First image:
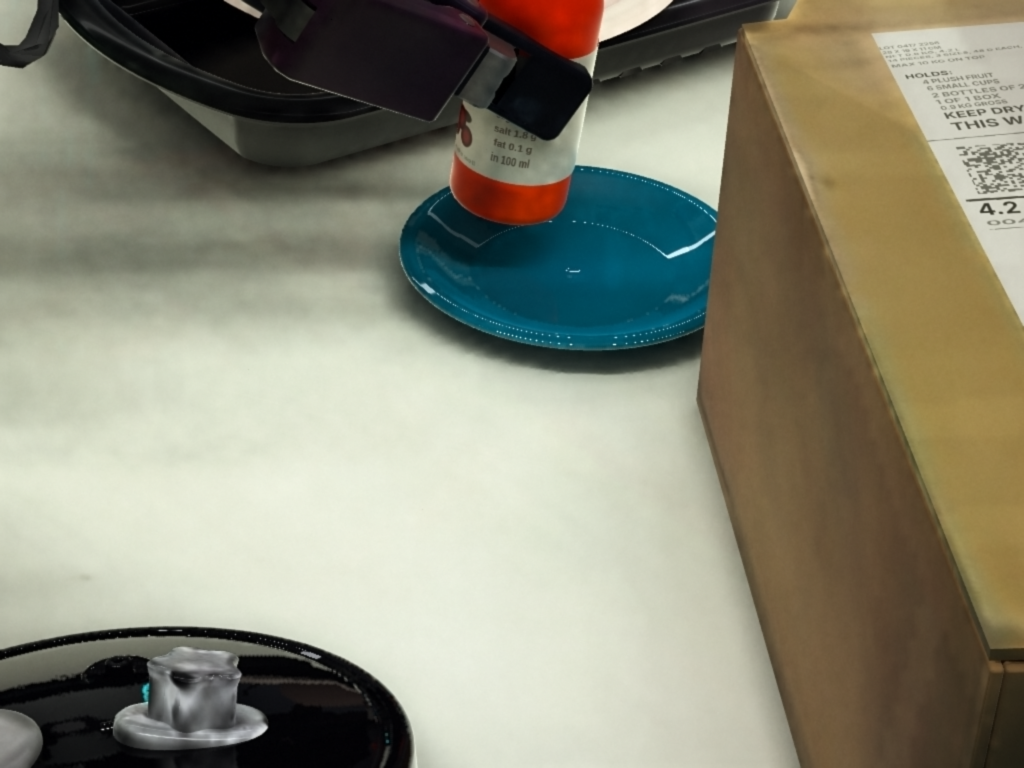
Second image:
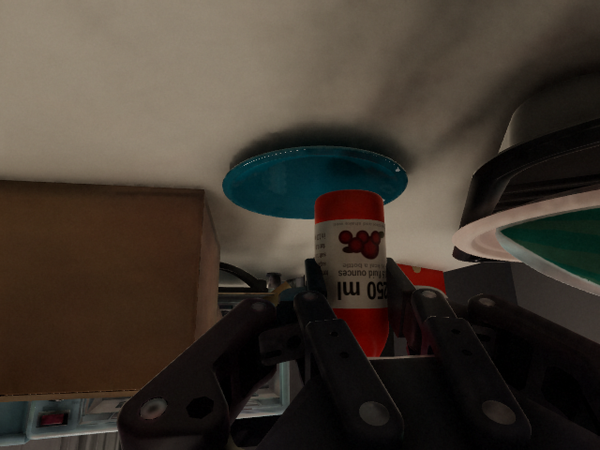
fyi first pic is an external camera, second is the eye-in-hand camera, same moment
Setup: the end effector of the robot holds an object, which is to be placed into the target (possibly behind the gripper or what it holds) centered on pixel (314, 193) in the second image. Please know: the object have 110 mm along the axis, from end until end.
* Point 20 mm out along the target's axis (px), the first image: (579, 186)
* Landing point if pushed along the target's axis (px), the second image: (347, 181)
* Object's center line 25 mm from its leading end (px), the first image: (520, 121)
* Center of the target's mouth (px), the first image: (574, 248)
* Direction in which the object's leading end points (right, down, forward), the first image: [-0.16, 0.83, 0.54]
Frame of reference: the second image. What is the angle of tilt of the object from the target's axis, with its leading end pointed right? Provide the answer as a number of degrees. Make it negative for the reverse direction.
1
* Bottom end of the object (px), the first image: (506, 200)
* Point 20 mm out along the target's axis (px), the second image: (315, 229)
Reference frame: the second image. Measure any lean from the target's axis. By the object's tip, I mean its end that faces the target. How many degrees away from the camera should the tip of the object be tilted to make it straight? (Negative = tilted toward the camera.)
6°
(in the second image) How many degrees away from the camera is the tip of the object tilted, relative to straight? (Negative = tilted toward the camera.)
-6°
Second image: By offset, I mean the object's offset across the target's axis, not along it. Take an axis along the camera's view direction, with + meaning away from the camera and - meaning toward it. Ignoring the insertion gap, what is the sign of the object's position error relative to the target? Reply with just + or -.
-
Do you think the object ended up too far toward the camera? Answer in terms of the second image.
Yes
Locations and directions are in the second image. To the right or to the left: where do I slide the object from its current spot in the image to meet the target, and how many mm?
To the left, 17.6 mm
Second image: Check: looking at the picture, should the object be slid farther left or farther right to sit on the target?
Farther left
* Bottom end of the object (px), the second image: (348, 196)
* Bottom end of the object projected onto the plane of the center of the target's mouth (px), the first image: (505, 224)
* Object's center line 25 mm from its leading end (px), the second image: (349, 246)
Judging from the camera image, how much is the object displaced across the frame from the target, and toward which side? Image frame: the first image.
20.0 mm toward the left
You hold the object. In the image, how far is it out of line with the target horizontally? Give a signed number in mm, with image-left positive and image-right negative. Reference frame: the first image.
+20.0 mm
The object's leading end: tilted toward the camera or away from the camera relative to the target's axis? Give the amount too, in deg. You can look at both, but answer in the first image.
1 degree toward
